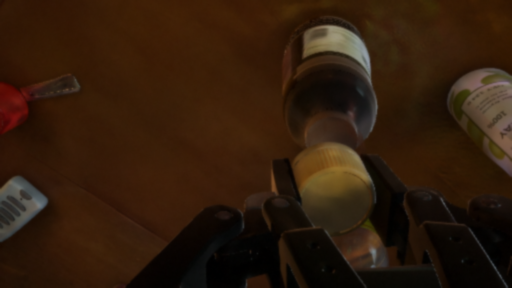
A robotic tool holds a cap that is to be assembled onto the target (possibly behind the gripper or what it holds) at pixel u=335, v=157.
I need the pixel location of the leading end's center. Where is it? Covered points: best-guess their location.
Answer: (325, 177)
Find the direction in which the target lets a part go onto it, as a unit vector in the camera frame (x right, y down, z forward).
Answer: [0.13, -0.44, 0.89]
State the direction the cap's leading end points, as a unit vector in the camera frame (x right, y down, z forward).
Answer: [-0.02, -0.44, 0.90]
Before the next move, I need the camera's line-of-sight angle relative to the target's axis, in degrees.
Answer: 28°
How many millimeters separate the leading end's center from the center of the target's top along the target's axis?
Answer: 14.4 mm
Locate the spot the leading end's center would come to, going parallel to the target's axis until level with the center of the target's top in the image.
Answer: (324, 161)
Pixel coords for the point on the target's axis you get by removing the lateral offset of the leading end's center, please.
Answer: (336, 173)
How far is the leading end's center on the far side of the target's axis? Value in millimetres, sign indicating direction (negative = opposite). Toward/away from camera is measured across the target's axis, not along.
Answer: 1.5
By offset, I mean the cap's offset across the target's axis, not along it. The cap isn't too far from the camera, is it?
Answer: Yes, it is.
